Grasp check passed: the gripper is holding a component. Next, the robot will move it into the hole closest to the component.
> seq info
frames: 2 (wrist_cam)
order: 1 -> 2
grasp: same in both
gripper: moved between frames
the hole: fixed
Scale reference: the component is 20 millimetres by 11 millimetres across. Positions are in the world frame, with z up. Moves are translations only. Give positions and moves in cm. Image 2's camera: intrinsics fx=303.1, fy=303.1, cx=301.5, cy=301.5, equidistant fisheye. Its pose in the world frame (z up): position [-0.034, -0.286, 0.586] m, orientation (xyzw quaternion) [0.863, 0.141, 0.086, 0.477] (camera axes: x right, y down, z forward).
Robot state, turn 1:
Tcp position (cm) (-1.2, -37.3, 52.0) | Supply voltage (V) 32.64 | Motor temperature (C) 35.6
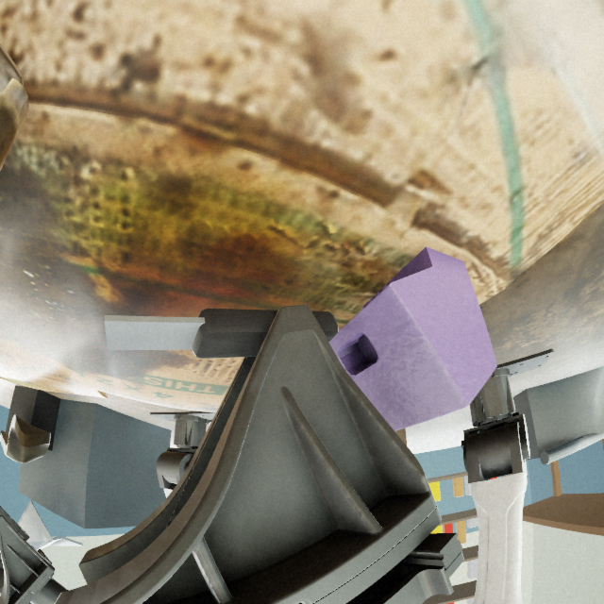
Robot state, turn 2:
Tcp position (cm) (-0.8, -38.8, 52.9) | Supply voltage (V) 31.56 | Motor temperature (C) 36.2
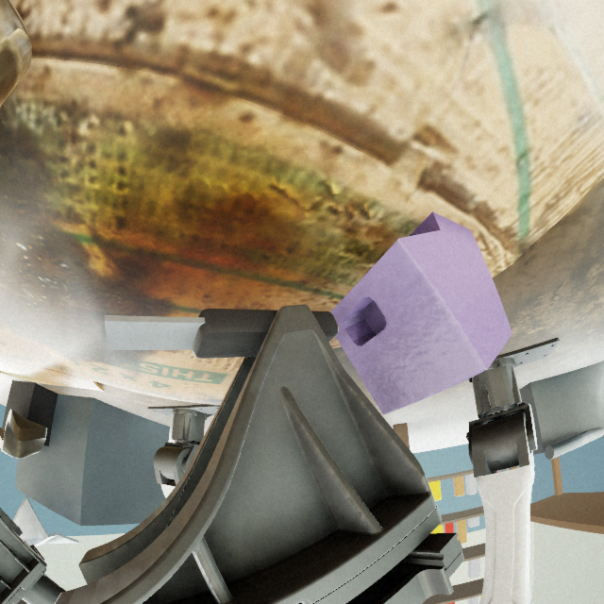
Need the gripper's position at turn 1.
(-1.2, -37.3, 52.0)
